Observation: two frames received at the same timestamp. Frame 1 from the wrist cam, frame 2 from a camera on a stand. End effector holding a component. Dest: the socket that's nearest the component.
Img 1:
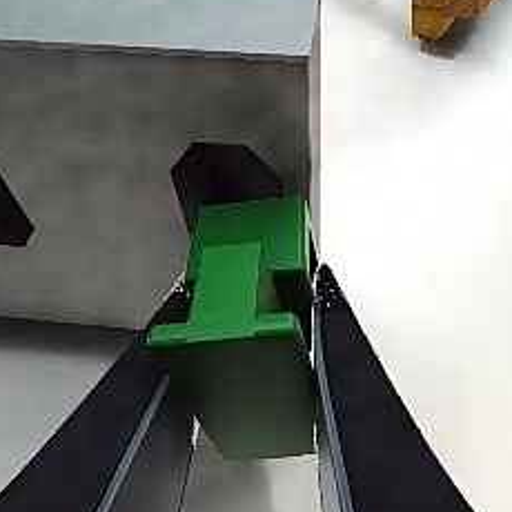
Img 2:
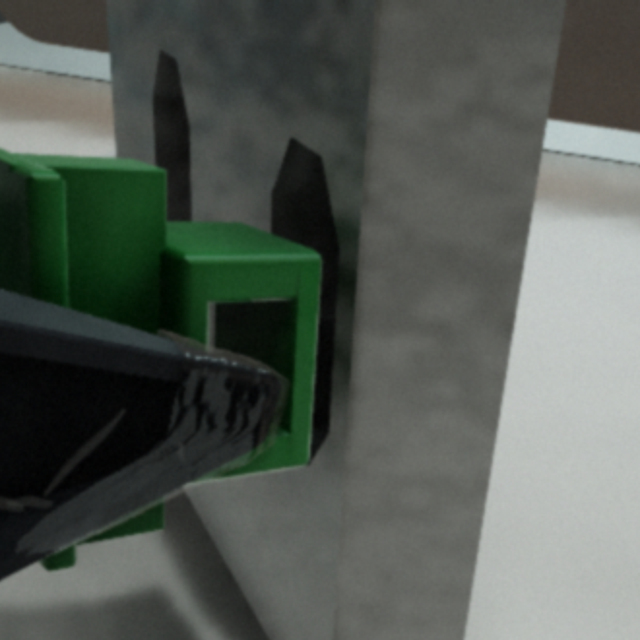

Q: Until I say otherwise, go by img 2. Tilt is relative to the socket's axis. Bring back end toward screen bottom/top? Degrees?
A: Toward screen bottom, 3°

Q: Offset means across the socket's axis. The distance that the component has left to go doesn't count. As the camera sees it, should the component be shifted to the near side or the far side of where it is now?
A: the far side

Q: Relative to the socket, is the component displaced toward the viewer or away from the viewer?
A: Toward the viewer

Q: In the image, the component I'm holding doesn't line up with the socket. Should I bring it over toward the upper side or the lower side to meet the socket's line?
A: upper

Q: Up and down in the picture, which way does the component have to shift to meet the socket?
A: Up

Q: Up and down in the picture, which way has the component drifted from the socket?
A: Down

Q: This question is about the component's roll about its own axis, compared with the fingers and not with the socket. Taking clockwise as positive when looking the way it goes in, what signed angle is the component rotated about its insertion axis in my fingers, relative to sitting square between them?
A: -8°

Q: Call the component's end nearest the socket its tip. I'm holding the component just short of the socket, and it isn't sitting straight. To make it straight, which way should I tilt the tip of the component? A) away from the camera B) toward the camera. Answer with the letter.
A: B

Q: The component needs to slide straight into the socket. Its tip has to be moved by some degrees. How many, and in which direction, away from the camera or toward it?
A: 8 degrees, toward the camera.
